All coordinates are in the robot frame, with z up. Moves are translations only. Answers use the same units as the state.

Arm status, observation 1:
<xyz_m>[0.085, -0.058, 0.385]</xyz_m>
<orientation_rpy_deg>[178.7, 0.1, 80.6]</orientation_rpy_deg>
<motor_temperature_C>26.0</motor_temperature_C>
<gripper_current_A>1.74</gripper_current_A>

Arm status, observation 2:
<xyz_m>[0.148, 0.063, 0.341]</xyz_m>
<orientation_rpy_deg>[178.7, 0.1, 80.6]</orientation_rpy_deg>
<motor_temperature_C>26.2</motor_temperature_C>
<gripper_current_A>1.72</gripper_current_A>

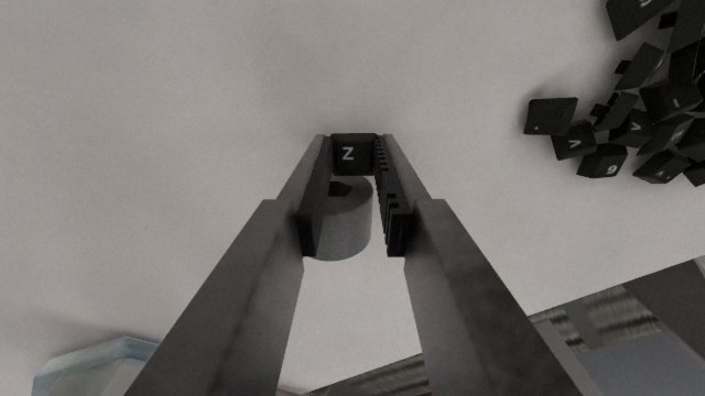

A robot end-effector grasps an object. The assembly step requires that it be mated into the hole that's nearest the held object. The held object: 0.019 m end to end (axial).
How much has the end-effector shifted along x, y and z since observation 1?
[0.063, 0.121, -0.044]

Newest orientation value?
[178.7, 0.1, 80.6]

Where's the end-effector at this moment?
[0.148, 0.063, 0.341]
